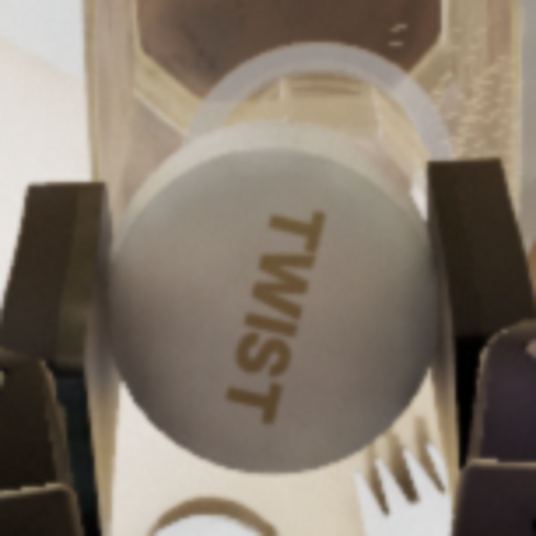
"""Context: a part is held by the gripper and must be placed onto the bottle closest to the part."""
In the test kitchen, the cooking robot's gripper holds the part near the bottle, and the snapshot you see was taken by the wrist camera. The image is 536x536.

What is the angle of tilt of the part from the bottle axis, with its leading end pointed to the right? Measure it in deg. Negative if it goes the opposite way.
0.0

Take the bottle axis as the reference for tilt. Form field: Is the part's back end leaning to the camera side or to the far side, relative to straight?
The back end leans 13.9° to the camera side.

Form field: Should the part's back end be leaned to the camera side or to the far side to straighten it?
The back end should be leaned 13.9° to the far side.

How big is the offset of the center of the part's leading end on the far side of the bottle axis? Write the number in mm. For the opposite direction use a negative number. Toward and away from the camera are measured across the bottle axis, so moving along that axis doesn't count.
-2.9
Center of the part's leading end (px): (272, 281)
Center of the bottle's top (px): (326, 233)
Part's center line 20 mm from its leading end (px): (271, 308)
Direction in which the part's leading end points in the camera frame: [-0.09, -0.11, 0.99]
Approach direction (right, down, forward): [-0.10, -0.34, 0.93]
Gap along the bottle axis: 20.9 mm
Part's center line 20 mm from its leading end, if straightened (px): (276, 360)
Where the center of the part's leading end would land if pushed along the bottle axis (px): (269, 214)
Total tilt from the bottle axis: 13.9 degrees
